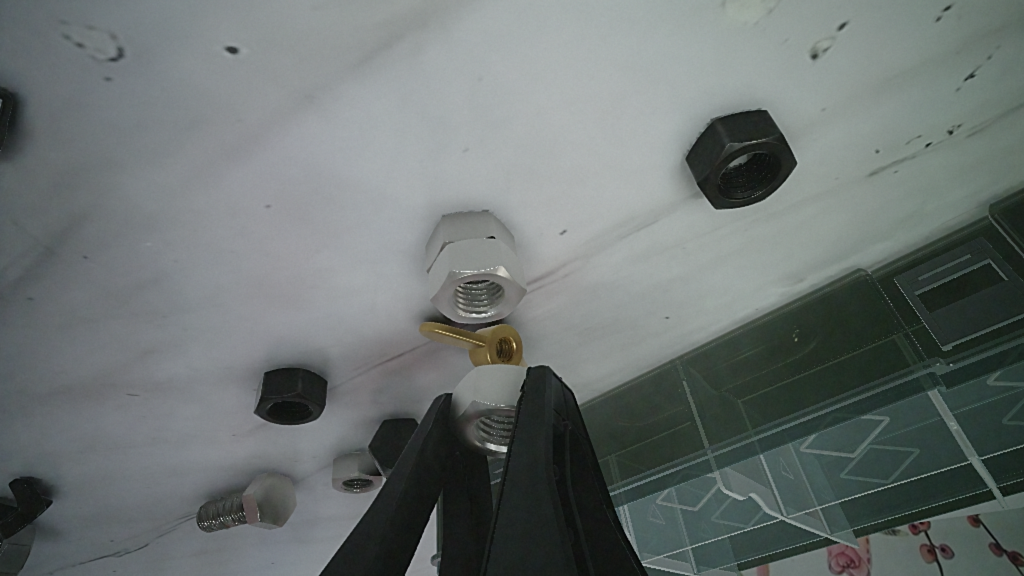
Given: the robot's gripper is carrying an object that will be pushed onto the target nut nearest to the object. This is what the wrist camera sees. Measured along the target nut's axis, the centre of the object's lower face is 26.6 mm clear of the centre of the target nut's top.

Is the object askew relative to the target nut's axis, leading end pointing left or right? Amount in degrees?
Right, 11°

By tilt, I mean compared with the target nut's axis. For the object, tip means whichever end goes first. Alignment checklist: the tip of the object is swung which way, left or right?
right

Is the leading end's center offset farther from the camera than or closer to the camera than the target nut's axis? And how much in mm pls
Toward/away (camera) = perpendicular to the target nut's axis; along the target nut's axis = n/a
Farther, 4.0 mm

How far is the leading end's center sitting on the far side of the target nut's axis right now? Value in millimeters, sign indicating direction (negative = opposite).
4.0

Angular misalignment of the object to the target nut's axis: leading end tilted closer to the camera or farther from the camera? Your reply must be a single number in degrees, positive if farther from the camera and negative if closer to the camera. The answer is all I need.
7
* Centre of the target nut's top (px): (480, 299)
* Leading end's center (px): (506, 392)
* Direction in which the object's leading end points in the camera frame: [0.06, -0.71, 0.70]
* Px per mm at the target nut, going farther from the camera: 2.2
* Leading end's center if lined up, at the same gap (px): (490, 386)
